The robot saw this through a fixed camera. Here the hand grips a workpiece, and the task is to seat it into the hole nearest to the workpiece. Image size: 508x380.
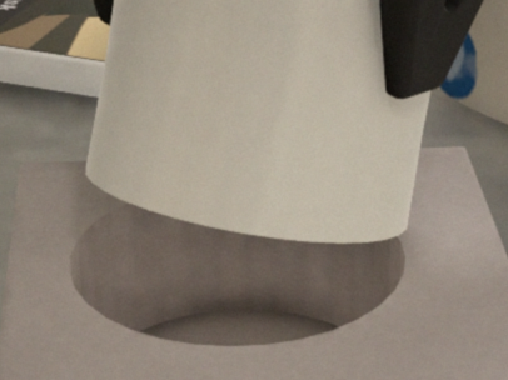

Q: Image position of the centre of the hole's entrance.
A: [237, 256]
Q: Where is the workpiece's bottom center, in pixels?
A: [247, 196]
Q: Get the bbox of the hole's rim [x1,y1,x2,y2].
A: [69, 181, 404, 345]
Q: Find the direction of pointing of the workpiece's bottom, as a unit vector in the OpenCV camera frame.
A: [-0.18, 0.95, 0.26]
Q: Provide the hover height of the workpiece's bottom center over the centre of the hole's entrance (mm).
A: 10 mm
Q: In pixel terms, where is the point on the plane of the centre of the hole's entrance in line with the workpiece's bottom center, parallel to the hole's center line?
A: [248, 244]
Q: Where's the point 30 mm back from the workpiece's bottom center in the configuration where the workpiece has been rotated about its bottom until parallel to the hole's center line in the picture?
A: [244, 37]
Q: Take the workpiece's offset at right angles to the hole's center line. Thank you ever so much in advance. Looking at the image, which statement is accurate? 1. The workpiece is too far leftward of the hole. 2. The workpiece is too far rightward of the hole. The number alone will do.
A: 2
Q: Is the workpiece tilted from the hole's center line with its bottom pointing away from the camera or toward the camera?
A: toward
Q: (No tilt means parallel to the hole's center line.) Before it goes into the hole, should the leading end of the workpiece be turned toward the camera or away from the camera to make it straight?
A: away
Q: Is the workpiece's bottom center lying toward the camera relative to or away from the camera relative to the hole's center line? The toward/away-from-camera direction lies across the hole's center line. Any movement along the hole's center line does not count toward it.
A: away
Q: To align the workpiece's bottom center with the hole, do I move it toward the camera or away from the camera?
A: toward
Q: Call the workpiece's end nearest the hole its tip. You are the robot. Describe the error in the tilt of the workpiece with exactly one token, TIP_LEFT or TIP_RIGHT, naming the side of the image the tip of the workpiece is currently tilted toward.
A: TIP_LEFT
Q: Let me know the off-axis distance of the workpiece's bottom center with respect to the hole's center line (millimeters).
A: 5 mm
